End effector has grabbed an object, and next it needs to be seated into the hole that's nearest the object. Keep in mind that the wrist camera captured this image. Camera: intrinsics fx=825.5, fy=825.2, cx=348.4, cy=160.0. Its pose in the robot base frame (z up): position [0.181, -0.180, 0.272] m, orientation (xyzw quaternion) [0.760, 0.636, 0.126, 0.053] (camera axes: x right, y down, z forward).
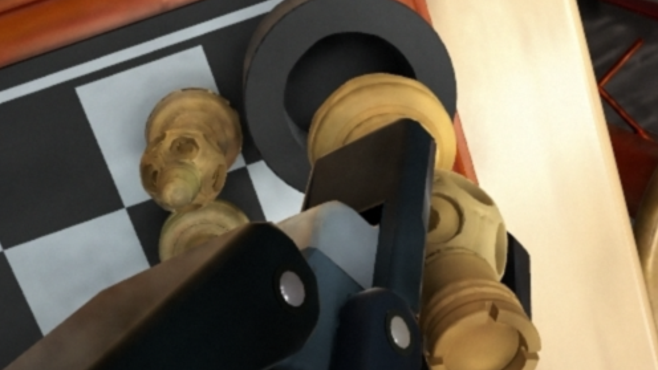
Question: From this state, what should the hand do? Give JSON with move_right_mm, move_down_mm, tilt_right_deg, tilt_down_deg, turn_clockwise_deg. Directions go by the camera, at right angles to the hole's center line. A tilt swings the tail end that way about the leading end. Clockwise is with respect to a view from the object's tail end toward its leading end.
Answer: {"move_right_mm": -1.1, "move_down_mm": -2.4, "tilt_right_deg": -3, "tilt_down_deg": -10, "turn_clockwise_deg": 0}
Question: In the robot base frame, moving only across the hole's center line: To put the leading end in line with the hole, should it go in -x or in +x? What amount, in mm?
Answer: 2.6 mm -x
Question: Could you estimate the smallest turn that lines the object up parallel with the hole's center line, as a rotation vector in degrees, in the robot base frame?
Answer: [1, -11, 0]
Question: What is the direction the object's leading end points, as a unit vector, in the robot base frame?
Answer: [-0.19, -0.01, -0.98]
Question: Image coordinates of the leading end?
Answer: [377, 139]
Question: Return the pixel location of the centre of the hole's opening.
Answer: [352, 100]
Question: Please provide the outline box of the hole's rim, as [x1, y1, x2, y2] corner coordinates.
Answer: [283, 31, 418, 166]
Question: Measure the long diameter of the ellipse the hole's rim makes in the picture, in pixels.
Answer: 137
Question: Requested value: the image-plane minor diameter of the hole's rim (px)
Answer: 132
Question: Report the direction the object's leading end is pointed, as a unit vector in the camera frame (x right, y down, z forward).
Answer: [-0.17, -0.41, 0.90]
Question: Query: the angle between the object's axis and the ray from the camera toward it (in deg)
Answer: 26
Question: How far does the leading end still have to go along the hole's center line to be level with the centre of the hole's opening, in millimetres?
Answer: Hard to tell when looking along the axis: roughly 25 to 48 mm. A side view would settle it.
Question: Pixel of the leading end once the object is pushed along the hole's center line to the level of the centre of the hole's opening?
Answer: [356, 109]
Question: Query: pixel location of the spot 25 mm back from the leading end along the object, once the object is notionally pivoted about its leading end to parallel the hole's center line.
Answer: [398, 167]
